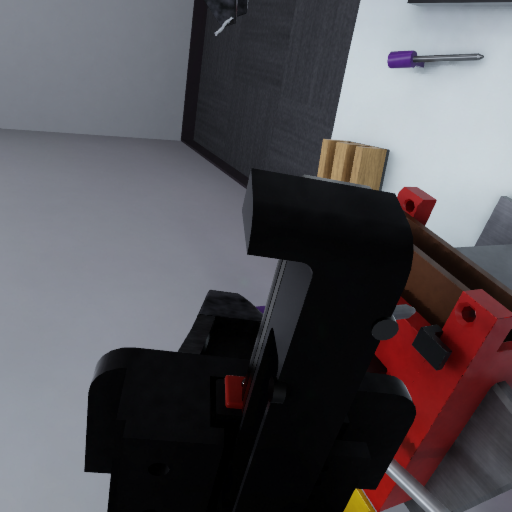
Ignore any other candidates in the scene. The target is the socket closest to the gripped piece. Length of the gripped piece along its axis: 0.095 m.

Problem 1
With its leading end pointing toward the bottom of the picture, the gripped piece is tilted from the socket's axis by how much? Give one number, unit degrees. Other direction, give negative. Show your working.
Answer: Leading end at (414, 310)
10 mm back along its center line: (396, 312)
If it were straight, that would be at (396, 312)
The difference has a component of 0.3 px toward the top of the picture
At about 2.43 px/mm, that's 0.3 / 2.43 = 0.1 mm
Its rear end leans asin(0.1 / 10) = 1° that way, so its leading end points toward the bottom of the picture
Final answer: 1
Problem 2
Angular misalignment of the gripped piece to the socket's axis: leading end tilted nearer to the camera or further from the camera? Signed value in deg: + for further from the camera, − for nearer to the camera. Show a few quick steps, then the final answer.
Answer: Leading end at (414, 310)
10 mm back along its center line: (396, 312)
If it were straight, that would be at (396, 312)
The difference has a component of 0.2 px further from the camera
At about 1.71 px/mm, that's 0.2 / 1.71 = 0.1 mm
Its rear end leans asin(0.1 / 10) = 1° that way, so its leading end points nearer to the camera
Final answer: -1
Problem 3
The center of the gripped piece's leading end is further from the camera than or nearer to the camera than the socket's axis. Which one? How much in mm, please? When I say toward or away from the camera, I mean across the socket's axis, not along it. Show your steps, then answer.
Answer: Leading end at (414, 310), socket at (465, 314)
Gap along the axis ≈ 33.8 mm
Pushed straight in, it lands at (467, 302)
Its miss has a component of 4.4 px nearer to the camera
Scale that way ≈ 1.82 px/mm
Offset = 4.4 / 1.82 = 2.4 mm
Final answer: 2.4 mm nearer
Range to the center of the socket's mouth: 24.1 cm
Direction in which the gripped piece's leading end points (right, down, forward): [0.89, -0.04, 0.45]
